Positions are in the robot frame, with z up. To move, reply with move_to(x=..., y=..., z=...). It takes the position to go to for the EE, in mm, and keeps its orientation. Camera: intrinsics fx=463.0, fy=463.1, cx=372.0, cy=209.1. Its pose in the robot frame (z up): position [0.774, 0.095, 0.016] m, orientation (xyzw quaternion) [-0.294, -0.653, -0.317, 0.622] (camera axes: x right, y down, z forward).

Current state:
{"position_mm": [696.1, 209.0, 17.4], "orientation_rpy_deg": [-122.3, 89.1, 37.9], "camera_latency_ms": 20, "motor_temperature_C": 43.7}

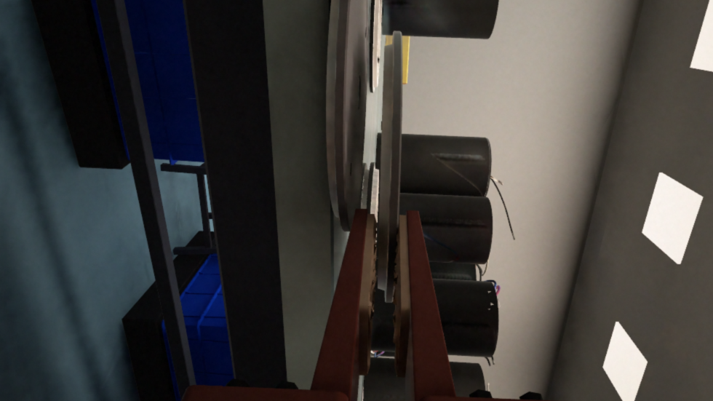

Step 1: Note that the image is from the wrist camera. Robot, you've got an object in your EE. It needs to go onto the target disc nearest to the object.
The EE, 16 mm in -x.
move_to(x=680.1, y=209.0, z=17.4)

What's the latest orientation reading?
[-122.3, 89.1, 37.9]
